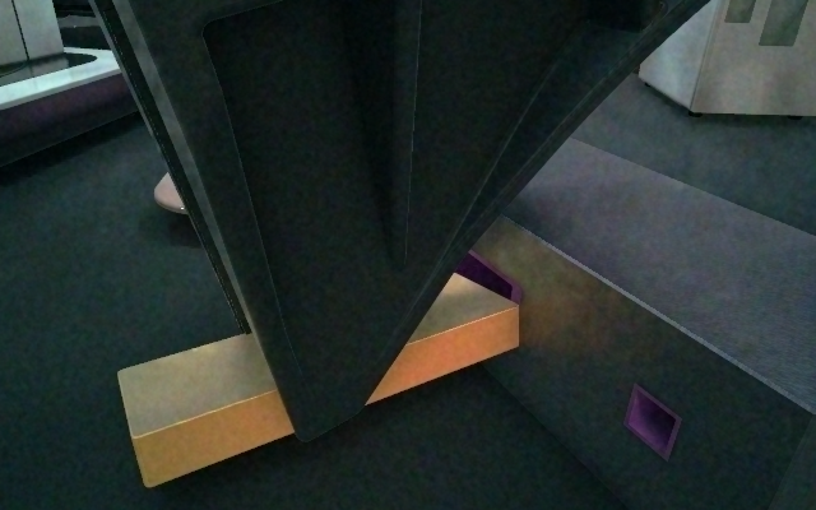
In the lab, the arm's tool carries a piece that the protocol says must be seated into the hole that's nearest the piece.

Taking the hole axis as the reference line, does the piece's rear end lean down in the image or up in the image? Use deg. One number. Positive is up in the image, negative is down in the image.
-1
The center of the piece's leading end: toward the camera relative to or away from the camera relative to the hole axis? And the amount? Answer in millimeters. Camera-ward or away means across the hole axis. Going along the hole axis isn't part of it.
2 mm toward
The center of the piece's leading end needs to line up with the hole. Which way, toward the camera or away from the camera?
Away
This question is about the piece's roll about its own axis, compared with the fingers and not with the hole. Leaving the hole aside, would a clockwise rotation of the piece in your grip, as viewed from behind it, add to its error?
No
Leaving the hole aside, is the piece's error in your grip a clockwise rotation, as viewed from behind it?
No
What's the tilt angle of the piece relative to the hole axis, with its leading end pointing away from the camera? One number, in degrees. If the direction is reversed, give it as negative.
1
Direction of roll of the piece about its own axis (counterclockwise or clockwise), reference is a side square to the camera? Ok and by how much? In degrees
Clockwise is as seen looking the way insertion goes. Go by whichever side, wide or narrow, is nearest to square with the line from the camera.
30° clockwise
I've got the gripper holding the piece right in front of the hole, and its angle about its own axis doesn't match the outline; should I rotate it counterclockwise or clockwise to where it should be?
Rotate it 11° clockwise.
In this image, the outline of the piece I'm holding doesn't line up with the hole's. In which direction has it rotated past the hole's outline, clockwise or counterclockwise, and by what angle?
Counterclockwise, 11°.
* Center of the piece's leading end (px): (485, 306)
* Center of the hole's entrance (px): (475, 279)
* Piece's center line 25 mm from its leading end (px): (389, 338)
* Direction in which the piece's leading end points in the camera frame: [0.86, -0.23, 0.45]
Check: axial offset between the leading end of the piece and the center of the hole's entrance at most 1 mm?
Yes
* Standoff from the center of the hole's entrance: 1 mm
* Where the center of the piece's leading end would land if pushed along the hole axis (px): (488, 305)
